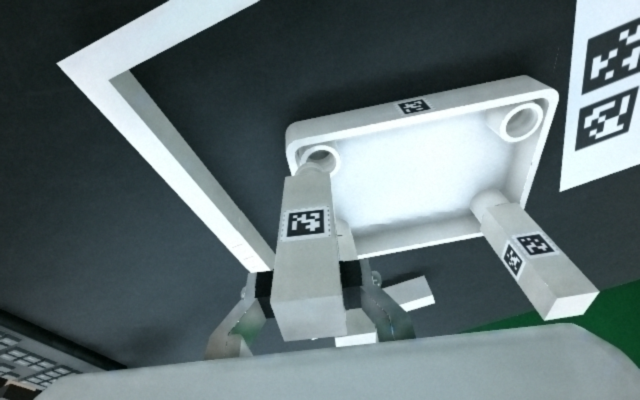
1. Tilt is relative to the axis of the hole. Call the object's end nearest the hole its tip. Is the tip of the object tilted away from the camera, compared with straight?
Yes

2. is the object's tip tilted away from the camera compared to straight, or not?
yes

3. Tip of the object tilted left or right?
Right

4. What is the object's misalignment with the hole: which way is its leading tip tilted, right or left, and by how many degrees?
Right, 3 degrees

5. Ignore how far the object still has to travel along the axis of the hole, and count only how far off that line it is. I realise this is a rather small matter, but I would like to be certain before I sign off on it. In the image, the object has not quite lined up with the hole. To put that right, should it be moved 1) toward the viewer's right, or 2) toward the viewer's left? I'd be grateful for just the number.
1

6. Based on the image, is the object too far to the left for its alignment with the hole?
Yes
